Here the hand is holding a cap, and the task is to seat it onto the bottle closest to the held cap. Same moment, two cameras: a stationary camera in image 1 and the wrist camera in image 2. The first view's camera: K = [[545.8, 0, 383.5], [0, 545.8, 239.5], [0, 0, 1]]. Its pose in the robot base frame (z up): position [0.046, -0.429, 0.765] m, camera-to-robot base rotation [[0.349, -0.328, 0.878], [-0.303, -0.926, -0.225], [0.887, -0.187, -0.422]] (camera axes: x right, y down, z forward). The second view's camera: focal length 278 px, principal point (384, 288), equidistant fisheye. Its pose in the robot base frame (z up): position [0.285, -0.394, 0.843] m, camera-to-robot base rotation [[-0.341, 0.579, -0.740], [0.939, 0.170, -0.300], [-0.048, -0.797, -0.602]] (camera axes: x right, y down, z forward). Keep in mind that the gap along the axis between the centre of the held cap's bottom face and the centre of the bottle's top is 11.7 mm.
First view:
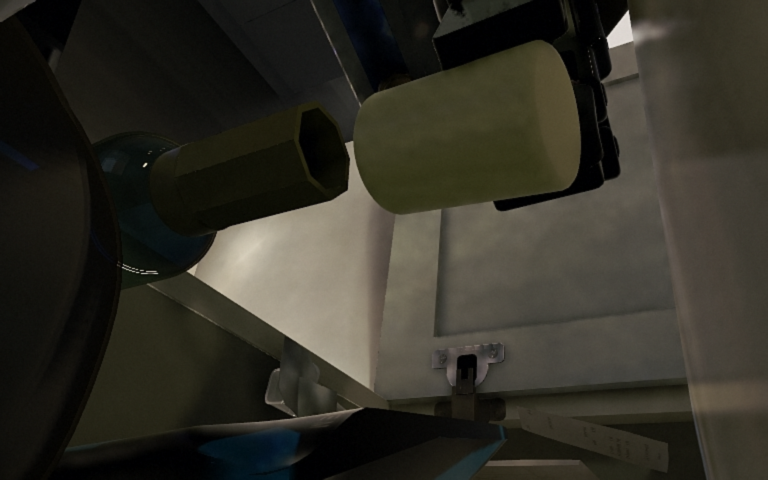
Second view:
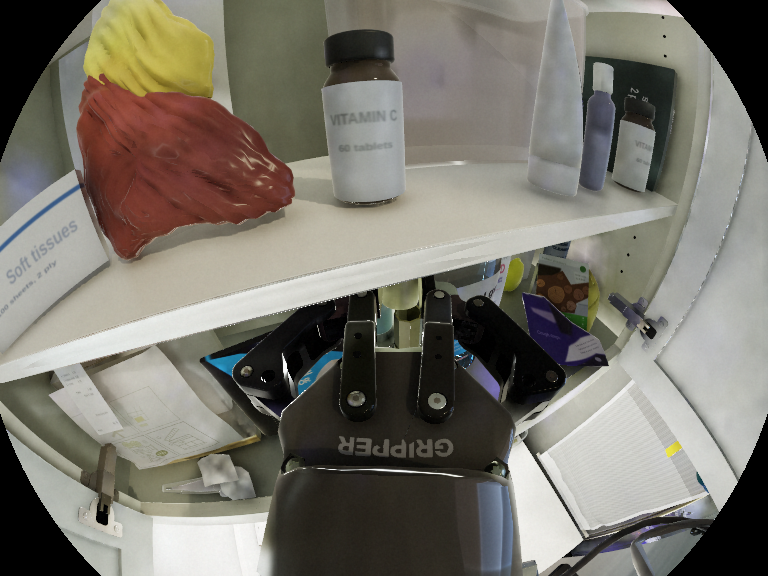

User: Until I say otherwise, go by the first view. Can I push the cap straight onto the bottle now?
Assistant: Not yet. Swing the cap's tail end 3° up in the image and 11° farther from the camera, pivoting on its leading end. Move the cap 5 mm up in the image and 4 mm closer to the camera. Then slide it straight on.
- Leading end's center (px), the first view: (389, 155)
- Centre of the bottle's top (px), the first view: (324, 149)
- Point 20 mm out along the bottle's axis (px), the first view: (414, 122)
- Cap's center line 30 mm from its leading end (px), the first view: (534, 123)
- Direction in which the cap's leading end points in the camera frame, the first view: [-0.81, 0.09, 0.58]
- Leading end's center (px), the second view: (400, 301)
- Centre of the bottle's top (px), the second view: (408, 312)
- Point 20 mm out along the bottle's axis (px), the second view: (408, 290)
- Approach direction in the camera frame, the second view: [0.05, 0.80, 0.60]
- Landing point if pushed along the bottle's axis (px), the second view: (400, 314)
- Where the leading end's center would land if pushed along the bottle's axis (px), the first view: (339, 169)
